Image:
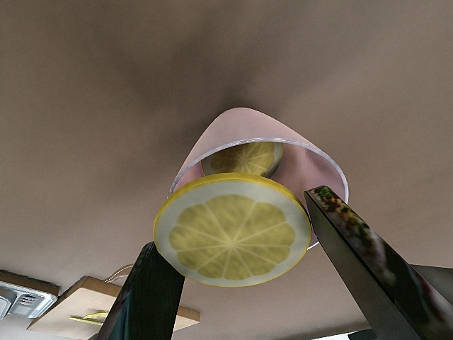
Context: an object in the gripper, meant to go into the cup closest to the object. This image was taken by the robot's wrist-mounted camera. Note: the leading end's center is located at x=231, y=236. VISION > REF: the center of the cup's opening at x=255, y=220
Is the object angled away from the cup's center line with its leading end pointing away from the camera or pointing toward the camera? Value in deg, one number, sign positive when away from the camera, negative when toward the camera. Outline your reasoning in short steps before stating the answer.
If it were straight, the object would be seen about 56° from end-on
It's seen about 50° from end-on
Its back end leans 56 - 50 = 6° toward the camera, so its leading end points away from the camera
So: +6

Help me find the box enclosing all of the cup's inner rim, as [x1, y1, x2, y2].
[169, 141, 345, 263]

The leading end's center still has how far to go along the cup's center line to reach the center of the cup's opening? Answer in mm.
7.7 mm

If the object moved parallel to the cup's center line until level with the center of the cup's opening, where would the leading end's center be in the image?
x=231, y=220

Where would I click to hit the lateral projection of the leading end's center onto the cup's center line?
x=258, y=236
